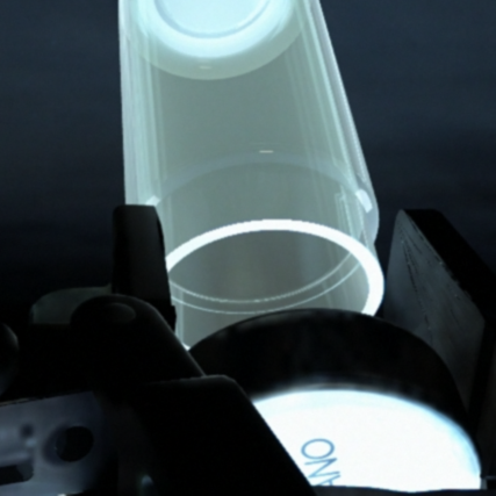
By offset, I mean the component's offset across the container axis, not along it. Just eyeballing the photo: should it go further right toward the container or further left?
It should go further left.

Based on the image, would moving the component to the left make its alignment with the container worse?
No

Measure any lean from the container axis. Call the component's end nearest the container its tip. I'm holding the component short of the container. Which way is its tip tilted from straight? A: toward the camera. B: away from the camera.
B

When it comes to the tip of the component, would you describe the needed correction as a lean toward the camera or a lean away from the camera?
Toward

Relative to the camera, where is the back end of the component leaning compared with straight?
Toward the camera

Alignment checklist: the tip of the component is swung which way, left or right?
left

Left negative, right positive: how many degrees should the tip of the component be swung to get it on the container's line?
2°
